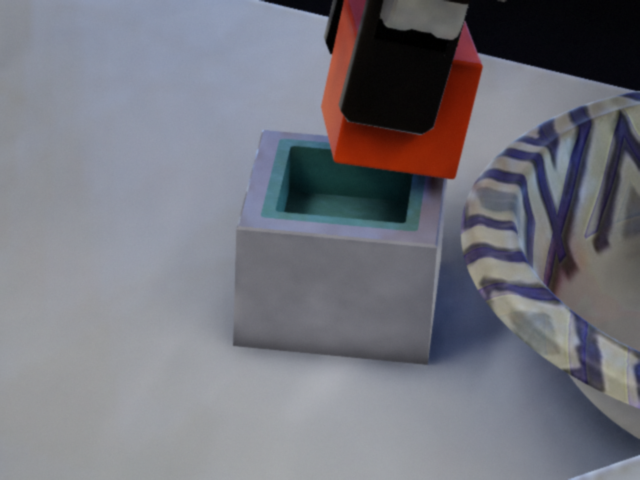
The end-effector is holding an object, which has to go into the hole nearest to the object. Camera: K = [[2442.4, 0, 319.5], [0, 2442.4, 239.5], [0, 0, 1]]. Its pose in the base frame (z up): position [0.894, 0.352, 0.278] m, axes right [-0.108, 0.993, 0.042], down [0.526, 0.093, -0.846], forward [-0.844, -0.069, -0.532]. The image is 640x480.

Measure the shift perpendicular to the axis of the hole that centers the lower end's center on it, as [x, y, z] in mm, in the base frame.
[9.4, -8.2, 0.0]
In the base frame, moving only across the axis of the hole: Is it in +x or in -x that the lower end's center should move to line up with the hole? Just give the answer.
+x
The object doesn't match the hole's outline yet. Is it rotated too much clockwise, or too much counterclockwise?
It's rotated too much counterclockwise.
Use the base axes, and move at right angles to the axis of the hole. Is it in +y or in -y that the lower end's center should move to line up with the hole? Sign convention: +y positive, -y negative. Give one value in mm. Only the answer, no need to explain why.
-8.2
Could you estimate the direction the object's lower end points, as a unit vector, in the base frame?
[0.10, -0.15, -0.98]
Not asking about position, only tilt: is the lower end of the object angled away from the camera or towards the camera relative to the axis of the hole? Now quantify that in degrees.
towards, 5 degrees
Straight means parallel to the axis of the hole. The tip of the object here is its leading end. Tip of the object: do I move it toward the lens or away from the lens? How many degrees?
Away from the lens, 5°
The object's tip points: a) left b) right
a
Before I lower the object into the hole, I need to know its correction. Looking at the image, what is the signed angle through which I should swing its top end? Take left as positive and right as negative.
9°
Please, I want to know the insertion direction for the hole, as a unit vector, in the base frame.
[0.00, 0.00, -1.00]
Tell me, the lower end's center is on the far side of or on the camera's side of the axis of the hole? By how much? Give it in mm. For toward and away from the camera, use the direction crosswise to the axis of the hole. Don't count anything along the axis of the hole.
far side, 8.9 mm
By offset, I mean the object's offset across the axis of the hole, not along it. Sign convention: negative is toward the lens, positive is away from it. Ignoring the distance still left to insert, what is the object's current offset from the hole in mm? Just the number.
8.9
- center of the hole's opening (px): (346, 183)
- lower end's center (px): (386, 144)
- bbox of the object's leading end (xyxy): [319, 108, 455, 181]
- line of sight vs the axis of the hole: 59 degrees
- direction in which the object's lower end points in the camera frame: [-0.20, 0.87, 0.45]
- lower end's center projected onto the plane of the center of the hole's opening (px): (384, 166)
